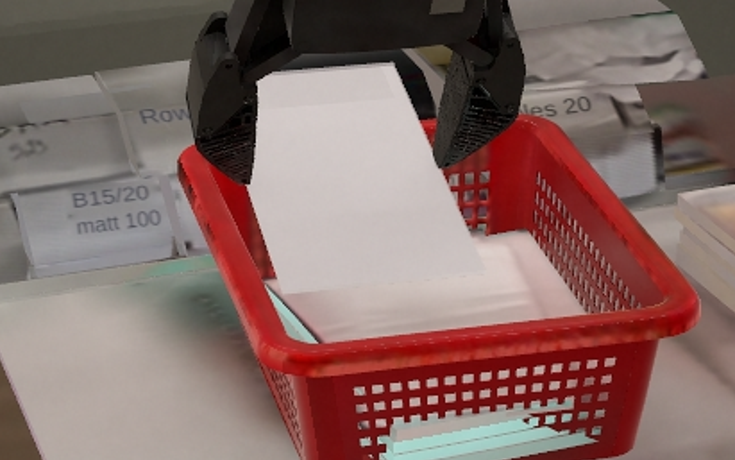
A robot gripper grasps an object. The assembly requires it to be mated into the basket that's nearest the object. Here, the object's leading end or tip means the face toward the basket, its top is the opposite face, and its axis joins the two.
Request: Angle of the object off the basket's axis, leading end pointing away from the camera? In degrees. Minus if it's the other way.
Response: 11
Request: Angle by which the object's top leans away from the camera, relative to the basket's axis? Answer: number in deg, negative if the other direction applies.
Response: -11
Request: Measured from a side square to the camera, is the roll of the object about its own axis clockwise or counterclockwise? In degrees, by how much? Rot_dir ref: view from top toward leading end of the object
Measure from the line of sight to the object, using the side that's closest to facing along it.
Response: counterclockwise, 13°
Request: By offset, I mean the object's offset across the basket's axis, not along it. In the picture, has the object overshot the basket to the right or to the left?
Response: It has overshot to the left.
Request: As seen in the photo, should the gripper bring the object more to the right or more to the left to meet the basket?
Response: It should bring it more to the right.
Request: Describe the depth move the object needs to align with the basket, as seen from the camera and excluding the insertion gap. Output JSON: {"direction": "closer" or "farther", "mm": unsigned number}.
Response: {"direction": "closer", "mm": 14.5}
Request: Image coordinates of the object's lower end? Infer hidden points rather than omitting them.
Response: (341, 172)
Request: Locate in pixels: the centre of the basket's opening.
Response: (424, 222)
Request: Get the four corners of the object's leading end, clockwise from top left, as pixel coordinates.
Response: (211, 80), (392, 65), (486, 274), (282, 294)
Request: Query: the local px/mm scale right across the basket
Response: 2.2
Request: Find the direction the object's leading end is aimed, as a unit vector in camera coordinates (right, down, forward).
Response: [-0.03, 0.84, 0.54]
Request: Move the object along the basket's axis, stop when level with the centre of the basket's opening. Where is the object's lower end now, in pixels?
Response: (342, 211)
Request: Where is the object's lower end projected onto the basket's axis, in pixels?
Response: (423, 183)
